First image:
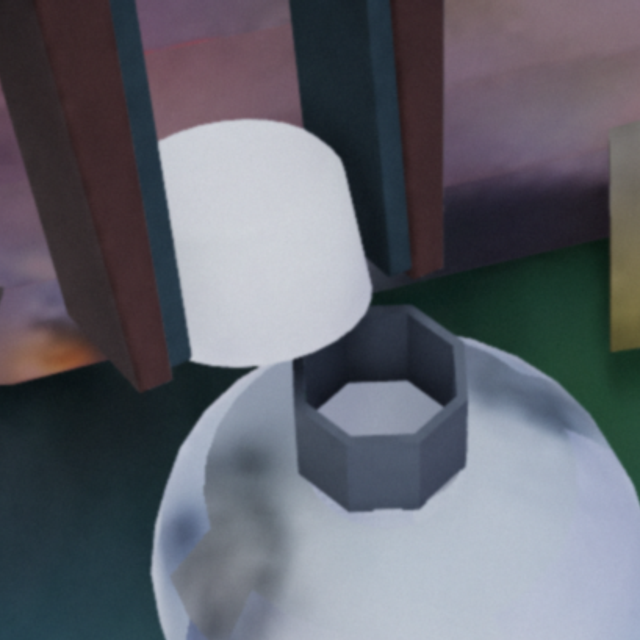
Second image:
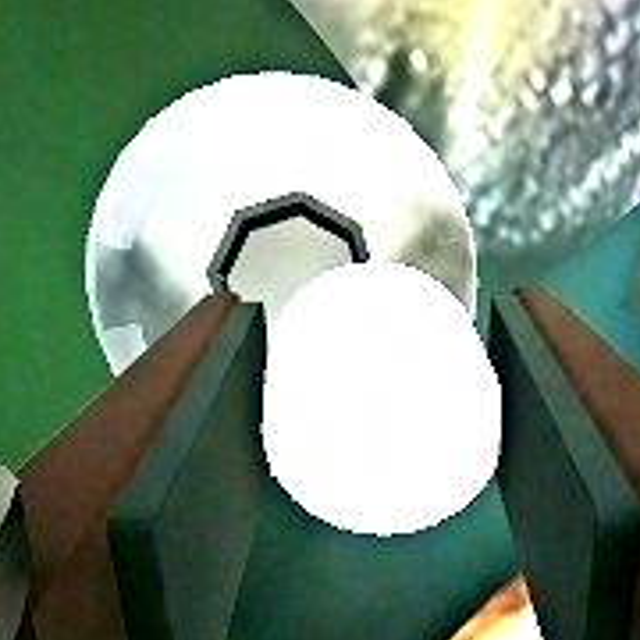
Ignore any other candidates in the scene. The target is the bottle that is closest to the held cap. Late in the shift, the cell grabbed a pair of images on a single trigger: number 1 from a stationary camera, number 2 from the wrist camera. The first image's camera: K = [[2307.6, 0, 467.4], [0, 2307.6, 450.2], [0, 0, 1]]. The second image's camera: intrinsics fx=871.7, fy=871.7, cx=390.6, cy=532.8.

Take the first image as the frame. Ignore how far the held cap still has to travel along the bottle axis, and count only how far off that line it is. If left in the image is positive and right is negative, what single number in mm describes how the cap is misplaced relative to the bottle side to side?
+14.6 mm
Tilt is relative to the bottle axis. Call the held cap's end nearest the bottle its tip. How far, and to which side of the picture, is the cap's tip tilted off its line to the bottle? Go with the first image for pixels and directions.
5° to the right
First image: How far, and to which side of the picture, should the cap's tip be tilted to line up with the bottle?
5° to the left
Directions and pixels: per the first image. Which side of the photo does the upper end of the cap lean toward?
The left.
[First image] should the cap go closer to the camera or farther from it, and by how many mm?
closer to the camera, 5.6 mm
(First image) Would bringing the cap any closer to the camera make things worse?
No
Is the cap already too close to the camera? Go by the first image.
No
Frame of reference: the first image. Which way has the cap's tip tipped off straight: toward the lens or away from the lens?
Toward the lens, by 18°.
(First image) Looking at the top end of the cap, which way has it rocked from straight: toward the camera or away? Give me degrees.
Away from the camera, 18°
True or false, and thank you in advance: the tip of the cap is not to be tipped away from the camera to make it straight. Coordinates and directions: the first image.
False
